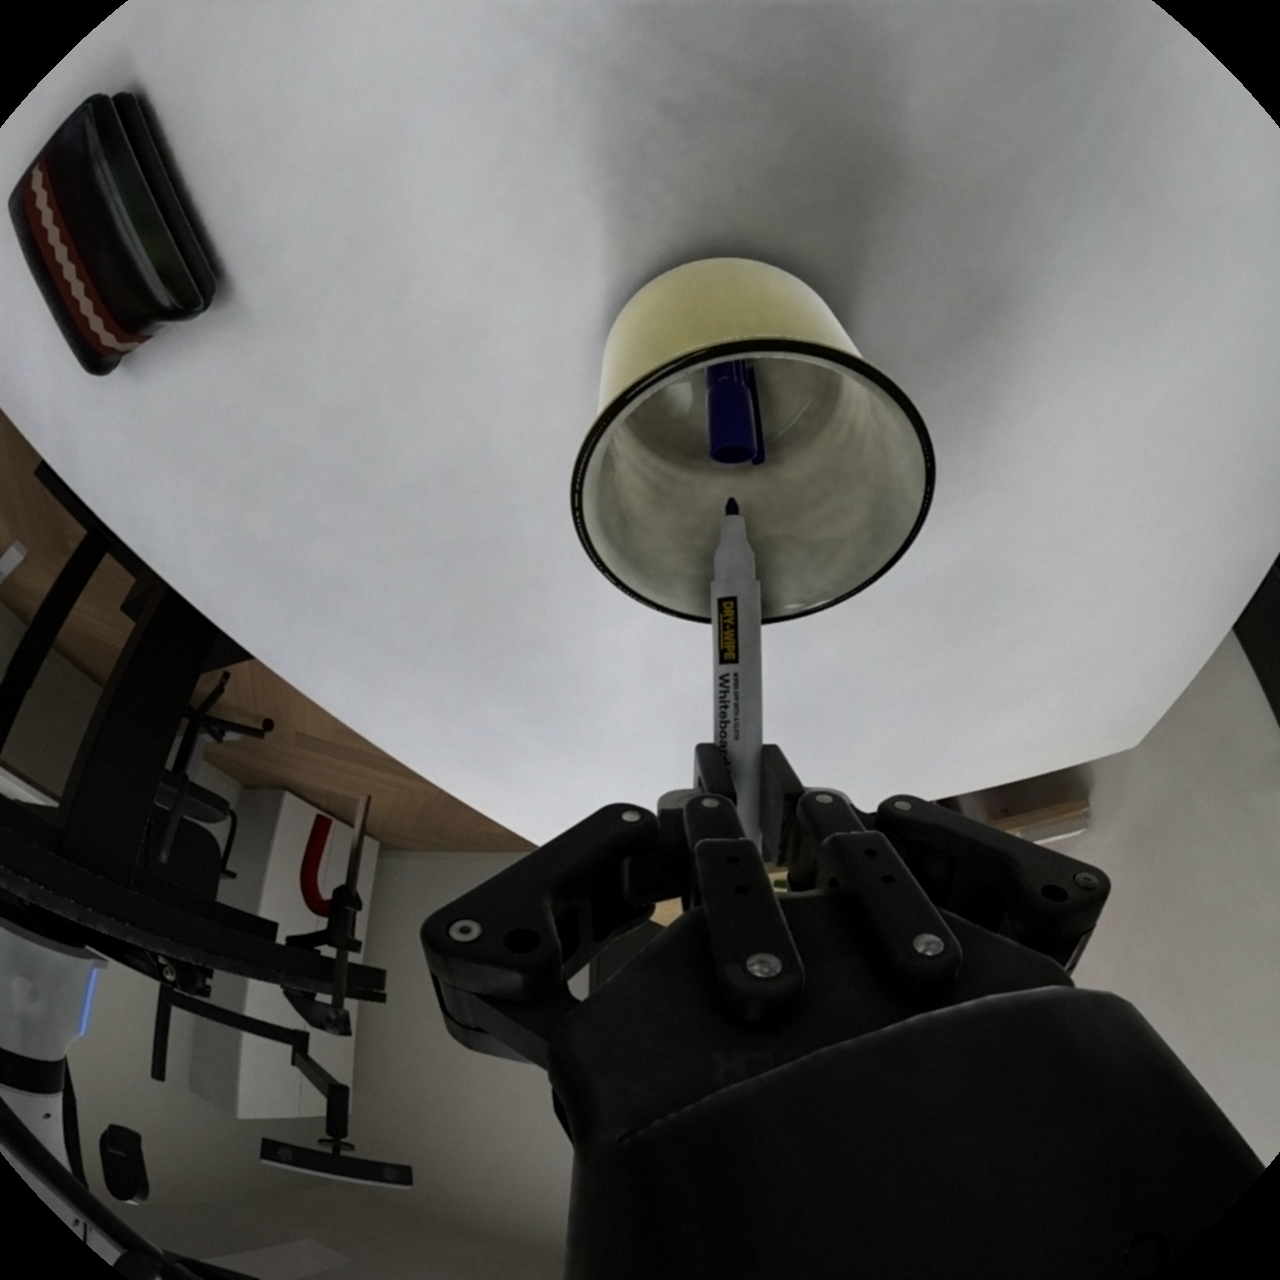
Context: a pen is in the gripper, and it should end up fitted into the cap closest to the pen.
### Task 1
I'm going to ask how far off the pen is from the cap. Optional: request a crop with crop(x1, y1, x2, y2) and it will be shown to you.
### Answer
crop(640, 410, 820, 590)
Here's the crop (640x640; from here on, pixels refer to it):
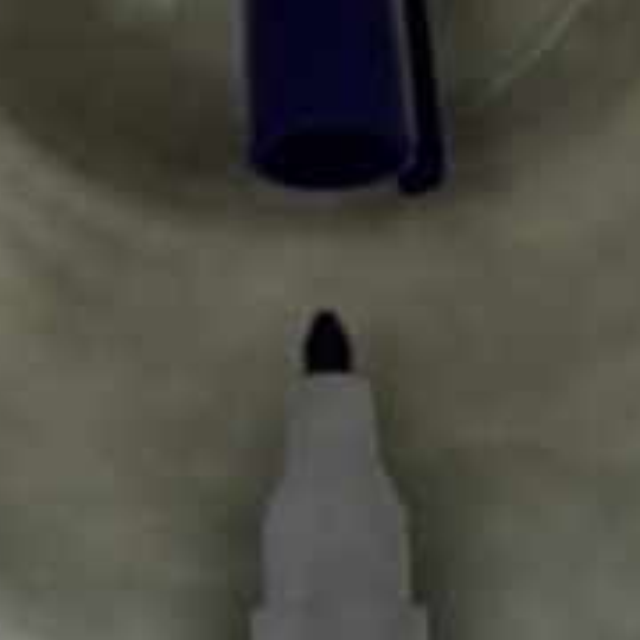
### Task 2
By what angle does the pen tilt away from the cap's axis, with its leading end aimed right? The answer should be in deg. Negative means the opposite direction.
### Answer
0
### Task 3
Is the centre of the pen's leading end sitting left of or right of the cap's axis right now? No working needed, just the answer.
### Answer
left
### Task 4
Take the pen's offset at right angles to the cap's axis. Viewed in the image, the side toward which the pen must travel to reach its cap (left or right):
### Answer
Right
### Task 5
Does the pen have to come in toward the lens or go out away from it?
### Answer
in
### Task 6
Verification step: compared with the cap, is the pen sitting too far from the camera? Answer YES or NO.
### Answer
YES
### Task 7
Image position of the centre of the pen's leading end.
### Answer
(325, 309)
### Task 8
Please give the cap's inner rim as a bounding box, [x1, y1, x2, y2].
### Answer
[259, 126, 402, 188]
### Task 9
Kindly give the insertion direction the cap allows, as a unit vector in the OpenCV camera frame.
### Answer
[-0.01, -0.99, 0.12]
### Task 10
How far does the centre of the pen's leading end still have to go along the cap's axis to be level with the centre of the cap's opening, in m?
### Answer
0.0141 m
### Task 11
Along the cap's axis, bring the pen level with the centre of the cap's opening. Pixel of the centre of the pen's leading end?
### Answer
(316, 169)
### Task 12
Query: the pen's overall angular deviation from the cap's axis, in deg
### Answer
1 degree
